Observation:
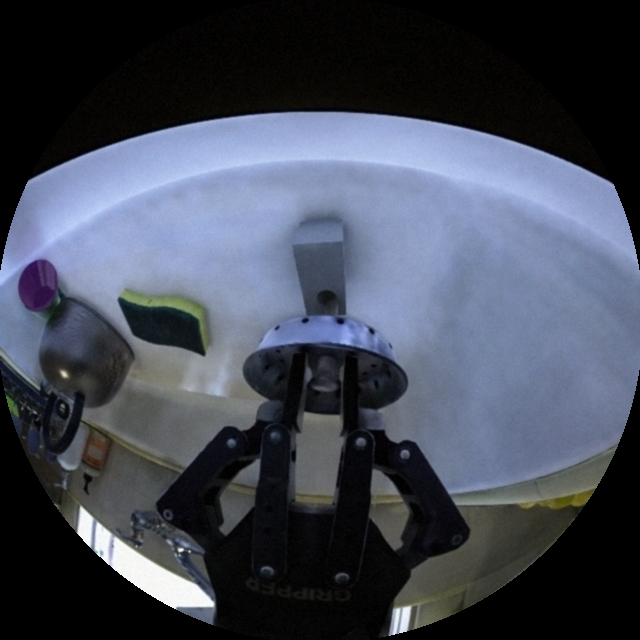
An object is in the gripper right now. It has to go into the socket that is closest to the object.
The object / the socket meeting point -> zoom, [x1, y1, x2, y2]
[280, 270, 380, 370]
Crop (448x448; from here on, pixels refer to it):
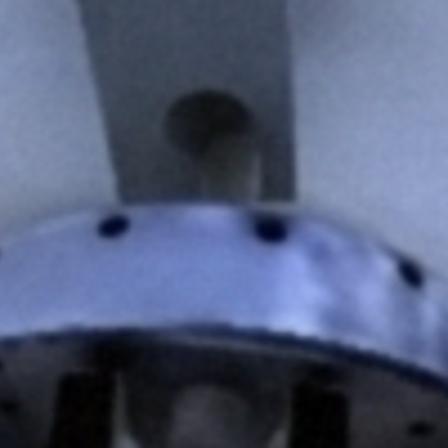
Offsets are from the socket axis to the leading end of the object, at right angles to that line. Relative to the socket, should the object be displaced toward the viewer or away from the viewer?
Toward the viewer
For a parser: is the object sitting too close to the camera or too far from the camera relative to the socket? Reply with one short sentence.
It is too far from the camera.
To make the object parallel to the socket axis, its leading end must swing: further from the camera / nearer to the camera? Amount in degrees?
further, 1°
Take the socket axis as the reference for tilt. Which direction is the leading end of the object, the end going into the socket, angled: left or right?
right
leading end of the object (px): (233, 148)
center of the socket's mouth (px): (209, 126)
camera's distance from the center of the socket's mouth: 14.8 cm
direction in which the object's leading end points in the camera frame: [0.10, -0.75, 0.66]
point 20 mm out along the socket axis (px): (202, 226)
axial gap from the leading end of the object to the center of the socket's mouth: 2.3 mm
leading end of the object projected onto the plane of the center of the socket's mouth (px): (234, 138)
